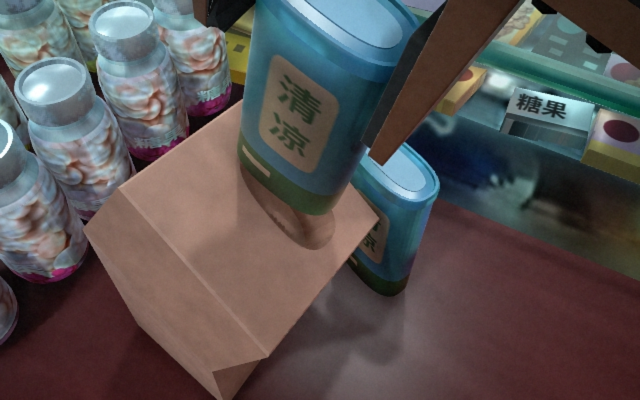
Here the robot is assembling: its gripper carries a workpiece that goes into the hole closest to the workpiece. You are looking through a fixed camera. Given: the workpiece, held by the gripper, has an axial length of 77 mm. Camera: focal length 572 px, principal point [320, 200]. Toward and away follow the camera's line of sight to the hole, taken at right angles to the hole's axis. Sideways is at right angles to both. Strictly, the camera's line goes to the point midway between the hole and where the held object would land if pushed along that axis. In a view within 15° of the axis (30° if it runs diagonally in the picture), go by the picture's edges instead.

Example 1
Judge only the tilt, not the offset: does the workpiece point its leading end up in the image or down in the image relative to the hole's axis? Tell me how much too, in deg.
Down, 16 deg
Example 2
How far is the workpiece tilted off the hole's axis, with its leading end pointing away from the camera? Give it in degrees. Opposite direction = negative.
17
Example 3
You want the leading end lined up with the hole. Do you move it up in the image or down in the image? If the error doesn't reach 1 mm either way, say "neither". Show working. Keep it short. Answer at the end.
Leading end at [289, 169], hole at [289, 195]
Gap along the axis ≈ 7.5 mm
Pushed straight in, it lands at [277, 177]
Its miss has a component of 20.8 px up in the image
Scale that way ≈ 2.94 px/mm
Offset = 20.8 / 2.94 = 7.1 mm
=> Down
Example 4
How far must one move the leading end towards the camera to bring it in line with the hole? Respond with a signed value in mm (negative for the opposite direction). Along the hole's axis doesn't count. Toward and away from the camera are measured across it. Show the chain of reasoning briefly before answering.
Leading end at [289, 169], hole at [289, 195]
Gap along the axis ≈ 7.5 mm
Pushed straight in, it lands at [277, 177]
Its miss has a component of 0.0 px towards the camera
Scale that way ≈ 2.29 px/mm
Offset = 0.0 / 2.29 = 0.0 mm
=> 0.0
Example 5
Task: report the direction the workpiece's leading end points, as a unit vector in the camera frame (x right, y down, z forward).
[-0.19, 0.42, 0.89]
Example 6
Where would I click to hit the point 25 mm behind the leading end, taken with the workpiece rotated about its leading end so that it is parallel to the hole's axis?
[333, 138]
